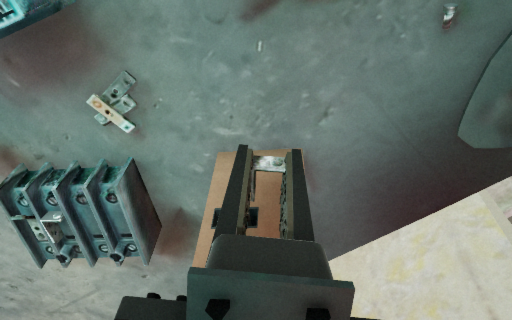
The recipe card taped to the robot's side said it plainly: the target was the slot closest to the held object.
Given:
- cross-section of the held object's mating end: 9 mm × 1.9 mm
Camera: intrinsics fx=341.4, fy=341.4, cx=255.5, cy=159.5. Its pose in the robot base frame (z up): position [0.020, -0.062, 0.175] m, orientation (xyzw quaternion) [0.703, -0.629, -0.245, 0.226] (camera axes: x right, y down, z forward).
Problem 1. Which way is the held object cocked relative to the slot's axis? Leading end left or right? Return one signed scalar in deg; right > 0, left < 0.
-7

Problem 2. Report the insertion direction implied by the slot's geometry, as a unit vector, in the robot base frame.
[-0.98, -0.19, 0.00]

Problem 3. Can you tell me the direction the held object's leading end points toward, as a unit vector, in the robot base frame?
[-1.00, -0.06, 0.02]

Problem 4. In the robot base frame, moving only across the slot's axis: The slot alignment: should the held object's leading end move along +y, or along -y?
+y

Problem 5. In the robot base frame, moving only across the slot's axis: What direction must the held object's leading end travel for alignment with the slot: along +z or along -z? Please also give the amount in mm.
0 mm

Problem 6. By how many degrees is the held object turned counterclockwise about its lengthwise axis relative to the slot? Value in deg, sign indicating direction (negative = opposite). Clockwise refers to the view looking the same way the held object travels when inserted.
-1

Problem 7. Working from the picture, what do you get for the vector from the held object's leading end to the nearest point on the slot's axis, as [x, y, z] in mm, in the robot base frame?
[-0.3, 1.7, -0.1]

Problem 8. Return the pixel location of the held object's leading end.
(253, 197)

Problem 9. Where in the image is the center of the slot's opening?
(252, 217)

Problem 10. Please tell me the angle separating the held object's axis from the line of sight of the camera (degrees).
46

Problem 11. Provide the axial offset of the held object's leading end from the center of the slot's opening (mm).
14

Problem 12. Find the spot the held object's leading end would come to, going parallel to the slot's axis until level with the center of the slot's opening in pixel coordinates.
(255, 217)

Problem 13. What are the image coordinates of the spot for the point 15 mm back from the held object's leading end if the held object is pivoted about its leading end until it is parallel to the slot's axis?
(249, 173)

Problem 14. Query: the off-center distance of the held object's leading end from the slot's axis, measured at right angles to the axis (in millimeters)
2
